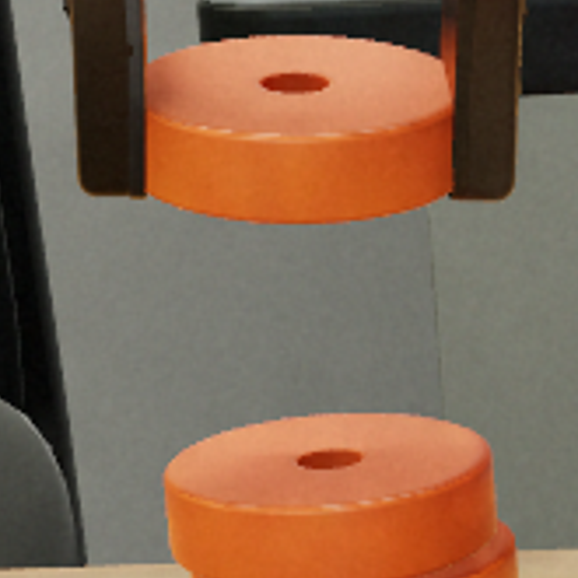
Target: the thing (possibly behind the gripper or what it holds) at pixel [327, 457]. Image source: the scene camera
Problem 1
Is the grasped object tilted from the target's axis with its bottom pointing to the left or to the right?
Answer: left
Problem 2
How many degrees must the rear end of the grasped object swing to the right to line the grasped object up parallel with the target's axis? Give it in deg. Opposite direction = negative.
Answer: -4
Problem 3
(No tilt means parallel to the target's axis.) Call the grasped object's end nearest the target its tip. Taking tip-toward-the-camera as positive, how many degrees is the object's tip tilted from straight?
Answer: -6 degrees
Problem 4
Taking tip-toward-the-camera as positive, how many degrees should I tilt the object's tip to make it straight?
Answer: 6 degrees
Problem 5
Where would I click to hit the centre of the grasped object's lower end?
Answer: (299, 173)
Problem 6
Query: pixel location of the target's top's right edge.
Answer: (492, 444)
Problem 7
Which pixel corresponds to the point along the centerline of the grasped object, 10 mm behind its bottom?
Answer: (297, 84)
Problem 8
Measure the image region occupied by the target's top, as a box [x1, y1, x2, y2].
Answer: [161, 410, 492, 509]
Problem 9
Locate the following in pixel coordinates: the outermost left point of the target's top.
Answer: (161, 470)
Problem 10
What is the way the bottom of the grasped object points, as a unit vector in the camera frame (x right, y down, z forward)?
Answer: [-0.03, 0.88, 0.47]
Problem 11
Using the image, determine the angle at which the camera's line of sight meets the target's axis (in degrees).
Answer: 73°
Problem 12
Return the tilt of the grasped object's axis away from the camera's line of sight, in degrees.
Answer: 71°
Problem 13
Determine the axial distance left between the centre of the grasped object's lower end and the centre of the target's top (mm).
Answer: 32 mm
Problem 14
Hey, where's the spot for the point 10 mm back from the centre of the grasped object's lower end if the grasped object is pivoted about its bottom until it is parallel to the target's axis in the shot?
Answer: (291, 82)
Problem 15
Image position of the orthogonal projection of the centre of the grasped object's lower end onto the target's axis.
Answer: (303, 174)
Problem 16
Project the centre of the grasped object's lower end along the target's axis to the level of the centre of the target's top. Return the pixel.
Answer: (324, 457)
